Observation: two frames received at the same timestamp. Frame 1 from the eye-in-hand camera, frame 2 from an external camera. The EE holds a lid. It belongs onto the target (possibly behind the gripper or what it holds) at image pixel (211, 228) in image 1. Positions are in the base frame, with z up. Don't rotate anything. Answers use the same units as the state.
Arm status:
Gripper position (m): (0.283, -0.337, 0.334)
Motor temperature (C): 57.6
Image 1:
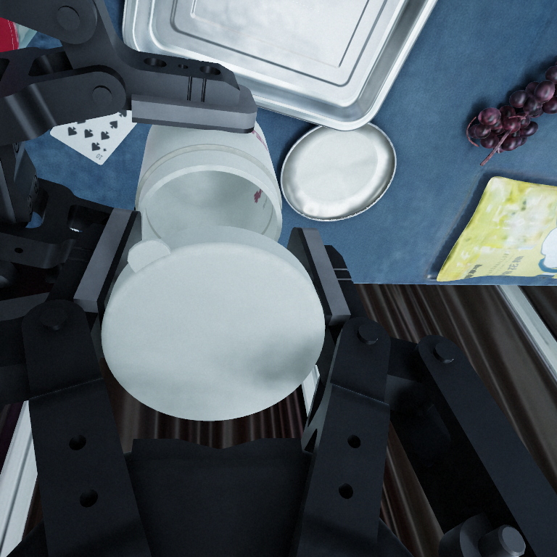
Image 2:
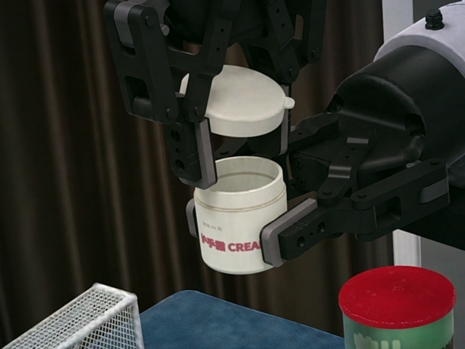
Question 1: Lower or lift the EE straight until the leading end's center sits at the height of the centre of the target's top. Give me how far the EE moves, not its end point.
(0.000, 0.000, -0.036)
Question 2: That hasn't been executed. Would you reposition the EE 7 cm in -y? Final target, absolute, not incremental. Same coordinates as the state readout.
(0.283, -0.407, 0.334)
